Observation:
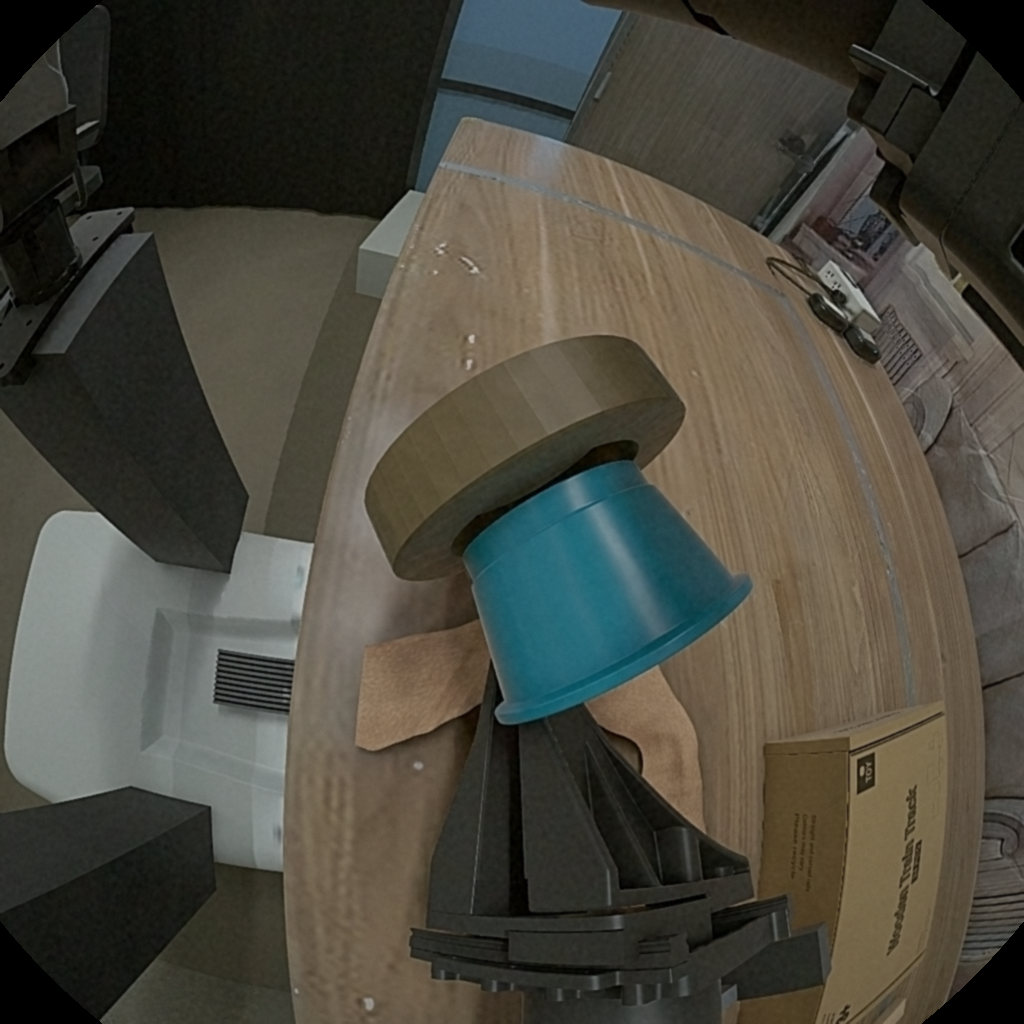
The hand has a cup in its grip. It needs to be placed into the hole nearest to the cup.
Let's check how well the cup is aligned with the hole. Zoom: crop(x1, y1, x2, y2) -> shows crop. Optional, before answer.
crop(310, 360, 650, 700)
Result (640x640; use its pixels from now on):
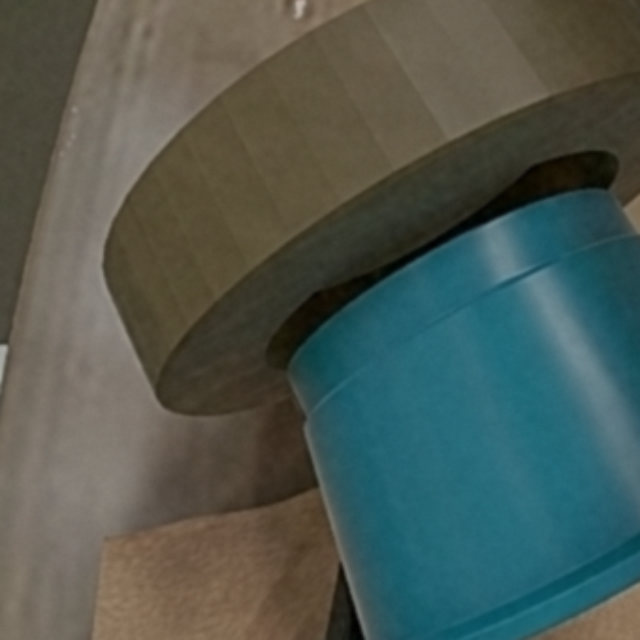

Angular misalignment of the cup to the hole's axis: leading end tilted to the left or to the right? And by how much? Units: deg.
Right, 1°

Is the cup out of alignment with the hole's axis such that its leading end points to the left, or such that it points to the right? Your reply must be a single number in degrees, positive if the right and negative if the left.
1

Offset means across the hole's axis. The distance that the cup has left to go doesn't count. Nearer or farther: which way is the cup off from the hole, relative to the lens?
Nearer

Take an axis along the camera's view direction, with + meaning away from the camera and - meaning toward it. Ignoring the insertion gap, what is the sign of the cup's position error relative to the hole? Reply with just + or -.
-

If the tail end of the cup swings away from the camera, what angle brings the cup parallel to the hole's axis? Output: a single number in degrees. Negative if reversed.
1

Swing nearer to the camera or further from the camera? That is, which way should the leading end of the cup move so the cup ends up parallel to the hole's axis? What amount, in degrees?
Nearer, 1°
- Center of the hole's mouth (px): (447, 270)
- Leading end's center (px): (455, 294)
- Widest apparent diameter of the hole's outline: 407 px
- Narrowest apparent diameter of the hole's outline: 94 px
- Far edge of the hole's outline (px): (465, 301)
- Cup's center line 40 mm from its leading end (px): (587, 536)
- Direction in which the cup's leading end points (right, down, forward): [-0.45, -0.85, 0.26]
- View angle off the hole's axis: 77°
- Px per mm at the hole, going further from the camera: 1.5
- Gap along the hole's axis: 4 mm
